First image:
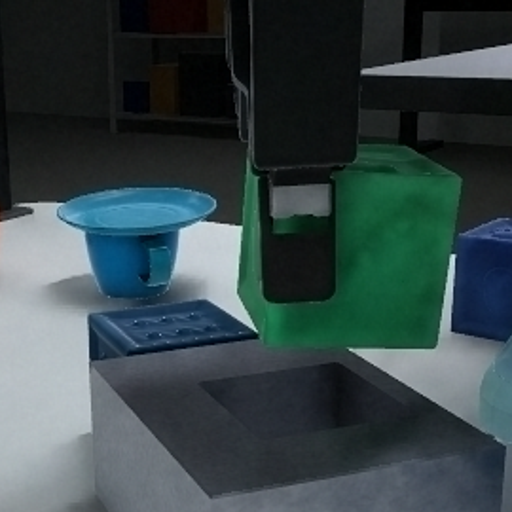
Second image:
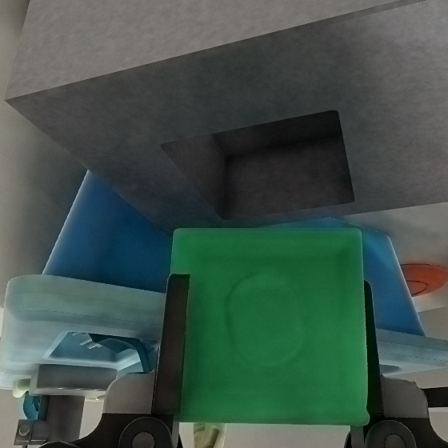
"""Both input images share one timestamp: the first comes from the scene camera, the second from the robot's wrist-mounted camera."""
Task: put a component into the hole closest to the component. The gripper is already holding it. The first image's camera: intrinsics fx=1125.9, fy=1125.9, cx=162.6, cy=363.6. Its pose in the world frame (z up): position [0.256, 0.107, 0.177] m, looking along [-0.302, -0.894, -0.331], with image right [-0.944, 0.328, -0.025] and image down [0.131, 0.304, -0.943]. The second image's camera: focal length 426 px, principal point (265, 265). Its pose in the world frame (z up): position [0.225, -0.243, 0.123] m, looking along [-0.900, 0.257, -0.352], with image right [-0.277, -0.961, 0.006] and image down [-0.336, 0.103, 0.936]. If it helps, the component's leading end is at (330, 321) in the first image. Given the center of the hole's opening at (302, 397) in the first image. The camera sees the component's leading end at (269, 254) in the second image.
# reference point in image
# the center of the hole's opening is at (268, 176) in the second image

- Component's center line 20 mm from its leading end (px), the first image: (337, 261)
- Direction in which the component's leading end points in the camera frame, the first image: [-0.05, 0.94, 0.35]
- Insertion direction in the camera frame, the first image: [0.03, 0.94, 0.33]
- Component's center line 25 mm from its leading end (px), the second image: (268, 326)
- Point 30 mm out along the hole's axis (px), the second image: (269, 256)
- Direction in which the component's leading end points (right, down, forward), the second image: [0.02, -0.96, 0.28]
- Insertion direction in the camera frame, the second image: [-0.01, -0.94, 0.35]
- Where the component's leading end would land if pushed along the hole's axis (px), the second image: (268, 189)
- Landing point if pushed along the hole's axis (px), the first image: (329, 396)

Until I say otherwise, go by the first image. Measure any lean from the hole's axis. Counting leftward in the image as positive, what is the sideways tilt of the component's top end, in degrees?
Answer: -4°

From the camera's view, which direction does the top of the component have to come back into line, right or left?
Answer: Left

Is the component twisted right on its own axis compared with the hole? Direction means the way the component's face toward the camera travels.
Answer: No

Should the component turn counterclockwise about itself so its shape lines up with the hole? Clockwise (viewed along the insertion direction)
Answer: Yes

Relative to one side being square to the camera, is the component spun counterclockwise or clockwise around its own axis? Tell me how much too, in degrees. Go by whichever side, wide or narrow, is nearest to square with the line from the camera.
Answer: 15° counterclockwise

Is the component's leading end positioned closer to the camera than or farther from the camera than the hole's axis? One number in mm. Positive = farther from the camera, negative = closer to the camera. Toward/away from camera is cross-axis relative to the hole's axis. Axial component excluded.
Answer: 2

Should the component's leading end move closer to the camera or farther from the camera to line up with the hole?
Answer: Closer

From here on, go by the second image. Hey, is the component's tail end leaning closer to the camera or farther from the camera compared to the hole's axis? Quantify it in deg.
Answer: 4° farther

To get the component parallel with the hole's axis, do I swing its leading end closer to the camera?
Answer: No

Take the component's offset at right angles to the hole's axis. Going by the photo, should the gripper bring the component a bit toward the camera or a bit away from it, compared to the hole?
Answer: A bit toward the camera, 9 mm.

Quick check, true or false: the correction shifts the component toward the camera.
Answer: True
